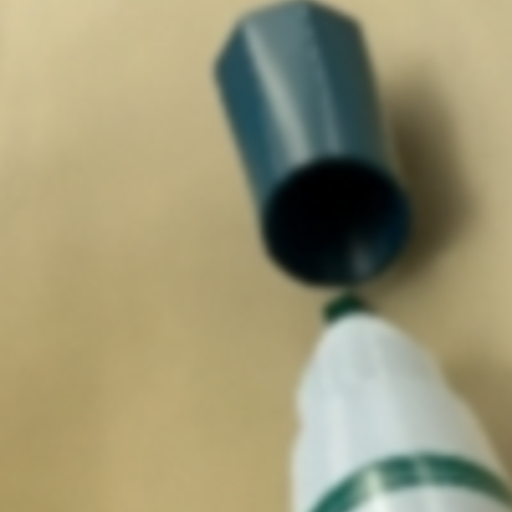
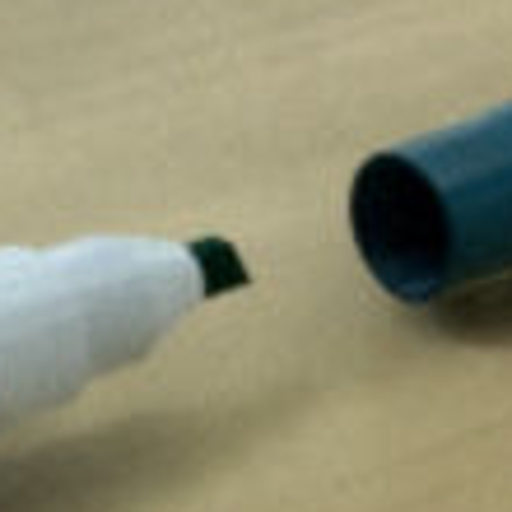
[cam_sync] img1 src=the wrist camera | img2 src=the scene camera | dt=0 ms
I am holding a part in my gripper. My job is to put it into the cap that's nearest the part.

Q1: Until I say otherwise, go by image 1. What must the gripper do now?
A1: It's lined up and straight, so slide it straight in.
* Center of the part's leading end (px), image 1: (352, 310)
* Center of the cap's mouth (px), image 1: (336, 223)
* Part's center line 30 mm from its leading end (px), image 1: (404, 502)
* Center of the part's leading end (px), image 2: (243, 264)
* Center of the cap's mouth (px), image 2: (401, 227)
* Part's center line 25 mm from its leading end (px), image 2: (31, 339)
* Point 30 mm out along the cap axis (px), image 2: (153, 316)
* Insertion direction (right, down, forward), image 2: [0.76, -0.27, 0.59]
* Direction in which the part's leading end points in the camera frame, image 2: [0.76, -0.27, 0.60]
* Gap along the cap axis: 19.3 mm
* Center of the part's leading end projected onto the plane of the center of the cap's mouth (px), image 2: (401, 208)
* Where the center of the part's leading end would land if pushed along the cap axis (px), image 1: (325, 208)
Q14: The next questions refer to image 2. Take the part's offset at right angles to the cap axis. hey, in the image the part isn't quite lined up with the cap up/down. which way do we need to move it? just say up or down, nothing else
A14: down
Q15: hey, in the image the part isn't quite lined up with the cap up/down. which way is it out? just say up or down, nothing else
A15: up
